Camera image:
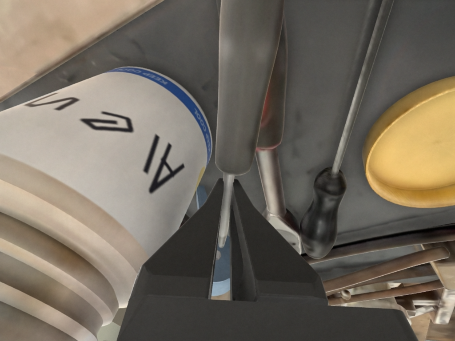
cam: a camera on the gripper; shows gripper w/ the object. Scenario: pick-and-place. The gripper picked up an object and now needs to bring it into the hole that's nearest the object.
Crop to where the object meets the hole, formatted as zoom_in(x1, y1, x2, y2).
zoom_in(170, 200, 270, 300)
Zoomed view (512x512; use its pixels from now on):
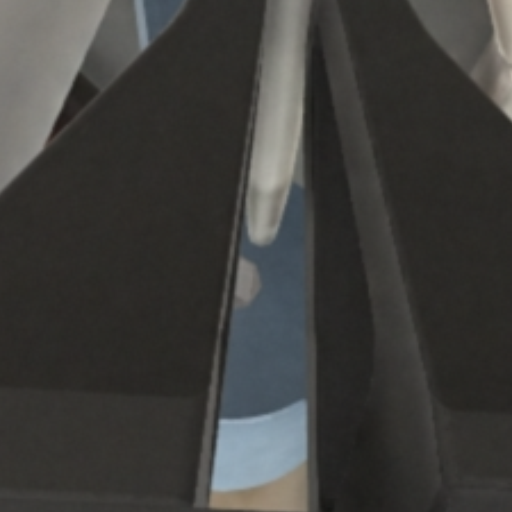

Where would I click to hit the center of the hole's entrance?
(231, 281)

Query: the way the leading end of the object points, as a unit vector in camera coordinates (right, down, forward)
[-0.09, 0.86, 0.50]

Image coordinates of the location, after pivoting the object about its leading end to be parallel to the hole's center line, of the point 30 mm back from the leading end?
(276, 100)

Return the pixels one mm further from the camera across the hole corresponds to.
6.5

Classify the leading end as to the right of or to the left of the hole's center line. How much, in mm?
Right, 3.7 mm

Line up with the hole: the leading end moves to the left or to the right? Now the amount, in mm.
Left, 3.7 mm

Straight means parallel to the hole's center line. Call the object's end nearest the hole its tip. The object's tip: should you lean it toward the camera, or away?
away

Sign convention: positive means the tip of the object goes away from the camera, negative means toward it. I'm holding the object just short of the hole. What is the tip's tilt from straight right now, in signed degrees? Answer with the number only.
-8

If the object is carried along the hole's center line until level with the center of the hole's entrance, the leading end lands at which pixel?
(257, 272)

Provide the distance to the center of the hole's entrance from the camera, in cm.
16.7 cm

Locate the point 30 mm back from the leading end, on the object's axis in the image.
(280, 75)

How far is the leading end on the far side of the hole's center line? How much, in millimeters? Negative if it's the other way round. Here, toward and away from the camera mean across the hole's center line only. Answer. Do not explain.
+1.7

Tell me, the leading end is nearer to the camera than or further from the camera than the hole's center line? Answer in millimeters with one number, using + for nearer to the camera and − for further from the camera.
-1.7

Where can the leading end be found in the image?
(261, 237)

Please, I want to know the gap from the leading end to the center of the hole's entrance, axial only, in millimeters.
9.1 mm

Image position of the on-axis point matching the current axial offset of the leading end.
(233, 246)
